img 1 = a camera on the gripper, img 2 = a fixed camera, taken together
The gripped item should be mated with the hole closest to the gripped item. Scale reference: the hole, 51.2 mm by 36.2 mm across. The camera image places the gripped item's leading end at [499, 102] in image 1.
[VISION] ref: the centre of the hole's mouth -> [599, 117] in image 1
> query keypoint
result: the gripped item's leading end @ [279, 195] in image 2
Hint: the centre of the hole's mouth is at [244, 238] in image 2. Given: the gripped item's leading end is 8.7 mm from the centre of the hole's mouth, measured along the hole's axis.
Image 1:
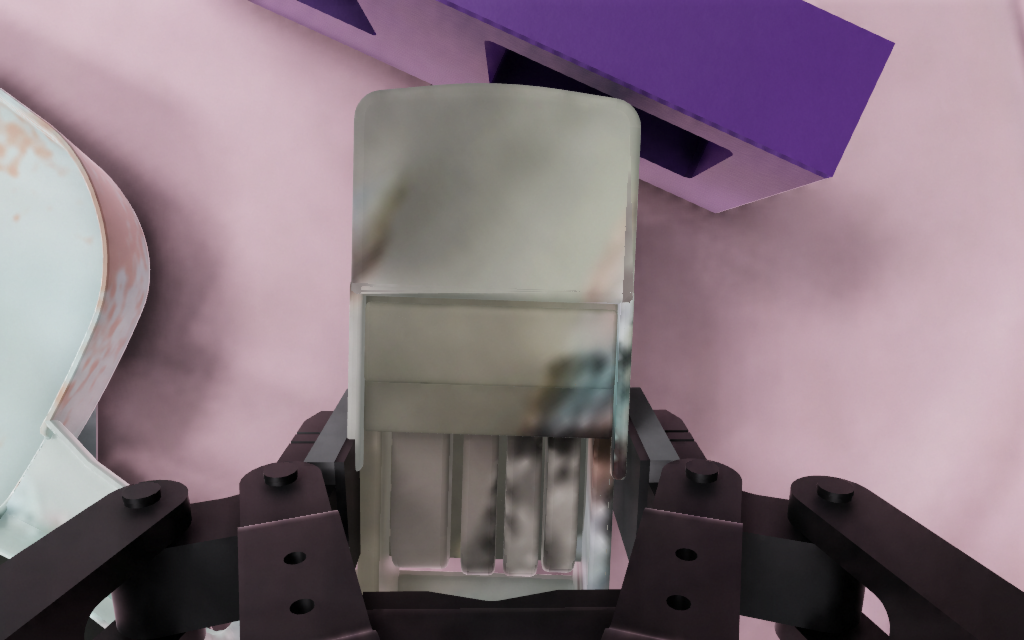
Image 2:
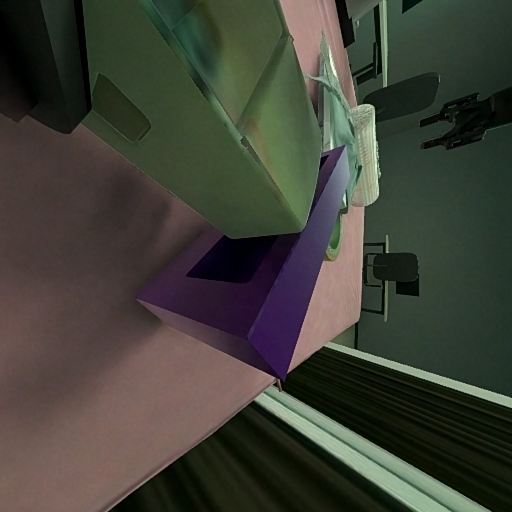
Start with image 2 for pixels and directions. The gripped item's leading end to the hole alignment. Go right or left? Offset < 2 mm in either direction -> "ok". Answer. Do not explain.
Left
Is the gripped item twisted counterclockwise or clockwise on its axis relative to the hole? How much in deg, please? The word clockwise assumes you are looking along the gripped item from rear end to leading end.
1° clockwise
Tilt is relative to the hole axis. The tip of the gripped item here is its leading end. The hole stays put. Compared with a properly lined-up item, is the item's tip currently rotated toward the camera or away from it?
The tip is rotated 18° away from the camera.
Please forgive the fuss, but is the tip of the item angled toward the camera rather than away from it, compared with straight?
No
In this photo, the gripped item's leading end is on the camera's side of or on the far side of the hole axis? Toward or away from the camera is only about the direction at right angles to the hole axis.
Far side
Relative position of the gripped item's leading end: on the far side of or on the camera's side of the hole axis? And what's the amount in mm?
6.3 mm to the far side
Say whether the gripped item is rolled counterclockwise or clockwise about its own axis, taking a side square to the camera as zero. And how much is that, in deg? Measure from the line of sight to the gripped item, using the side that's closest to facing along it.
36° clockwise
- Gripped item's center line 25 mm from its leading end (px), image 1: [495, 235]
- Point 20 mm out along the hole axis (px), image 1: [559, 205]
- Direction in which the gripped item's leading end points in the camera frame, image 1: [0.03, -1.00, -0.07]
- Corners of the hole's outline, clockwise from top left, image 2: [242, 215], [298, 204], [247, 284], [183, 276]
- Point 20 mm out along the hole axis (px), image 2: [222, 198]
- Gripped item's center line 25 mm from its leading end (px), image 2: [246, 146]
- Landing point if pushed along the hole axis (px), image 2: [285, 212]
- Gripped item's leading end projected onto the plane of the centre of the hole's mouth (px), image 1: [518, 60]
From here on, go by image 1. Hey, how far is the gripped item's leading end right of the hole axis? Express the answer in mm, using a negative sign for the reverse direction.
-19.2
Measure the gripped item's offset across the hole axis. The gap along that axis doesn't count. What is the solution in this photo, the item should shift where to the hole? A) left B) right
B
